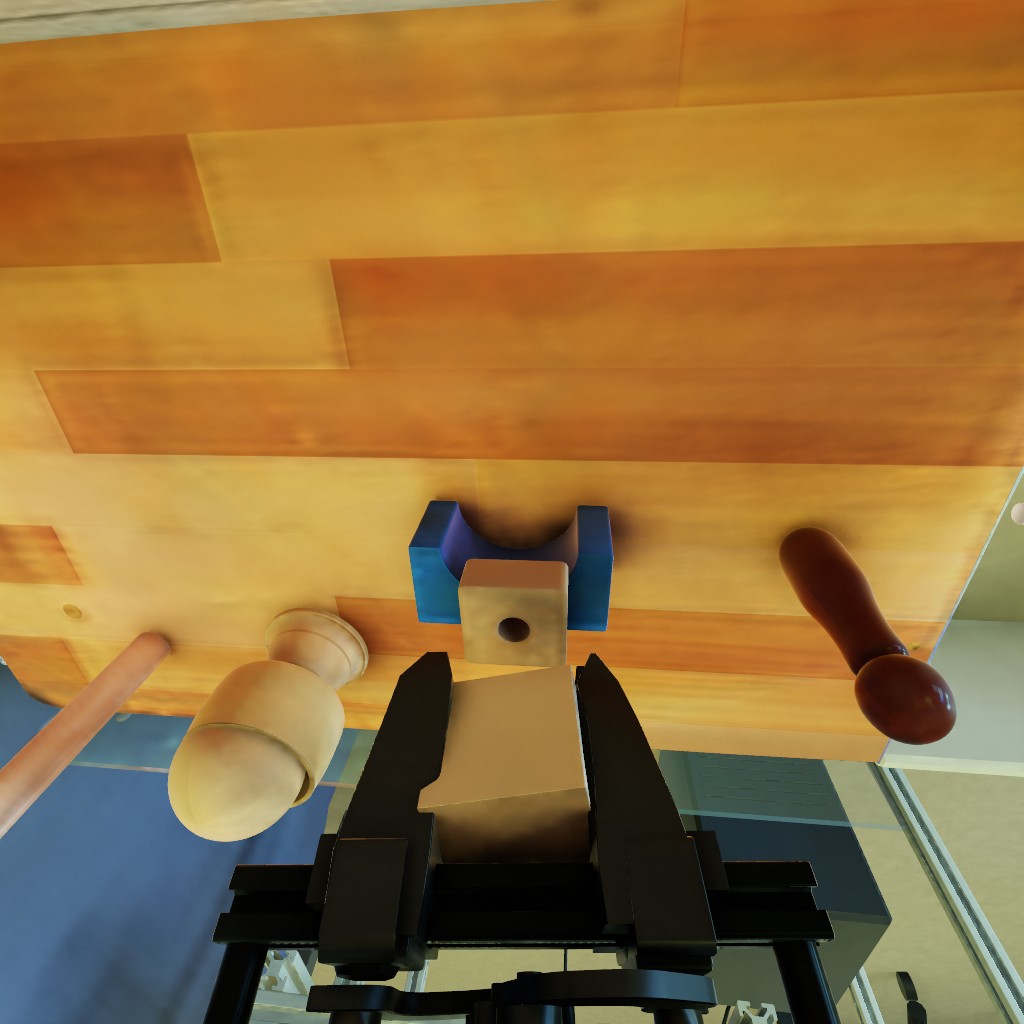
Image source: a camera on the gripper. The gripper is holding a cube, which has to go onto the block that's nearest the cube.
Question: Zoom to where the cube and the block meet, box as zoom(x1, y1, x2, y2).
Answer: zoom(280, 500, 710, 930)
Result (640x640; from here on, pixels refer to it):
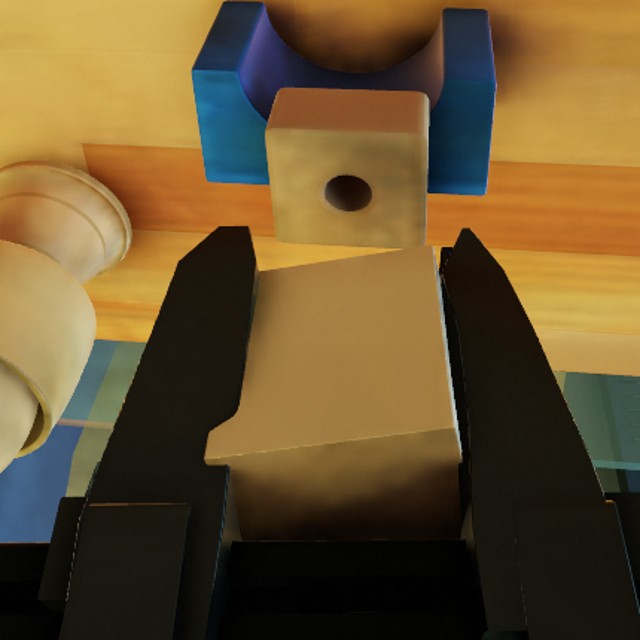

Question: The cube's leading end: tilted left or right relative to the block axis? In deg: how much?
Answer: Left, 5 degrees

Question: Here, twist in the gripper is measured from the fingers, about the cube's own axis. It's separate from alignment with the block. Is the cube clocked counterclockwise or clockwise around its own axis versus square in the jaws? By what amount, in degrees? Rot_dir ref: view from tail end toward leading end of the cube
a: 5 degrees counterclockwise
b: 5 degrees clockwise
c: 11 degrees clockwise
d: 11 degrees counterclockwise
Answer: d

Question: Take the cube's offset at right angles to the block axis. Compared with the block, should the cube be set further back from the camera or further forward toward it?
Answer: Further back

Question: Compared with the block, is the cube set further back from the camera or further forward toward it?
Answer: Further forward

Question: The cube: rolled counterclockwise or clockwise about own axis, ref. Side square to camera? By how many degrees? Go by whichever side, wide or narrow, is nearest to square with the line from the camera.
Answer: Counterclockwise, 12 degrees

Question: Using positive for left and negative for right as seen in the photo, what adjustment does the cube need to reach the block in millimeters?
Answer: +3.9 mm

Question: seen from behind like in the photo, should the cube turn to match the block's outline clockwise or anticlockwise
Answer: clockwise

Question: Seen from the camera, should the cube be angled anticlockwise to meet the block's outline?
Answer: No

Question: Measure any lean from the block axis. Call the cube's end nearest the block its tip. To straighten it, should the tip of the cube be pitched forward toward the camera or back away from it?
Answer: The tip should be pitched forward toward the camera.

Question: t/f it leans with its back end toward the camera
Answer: true
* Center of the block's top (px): (347, 193)
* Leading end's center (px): (353, 326)
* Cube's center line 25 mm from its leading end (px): (352, 487)
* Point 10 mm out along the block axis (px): (341, 232)
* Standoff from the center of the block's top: 31.2 mm
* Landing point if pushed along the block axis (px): (368, 188)
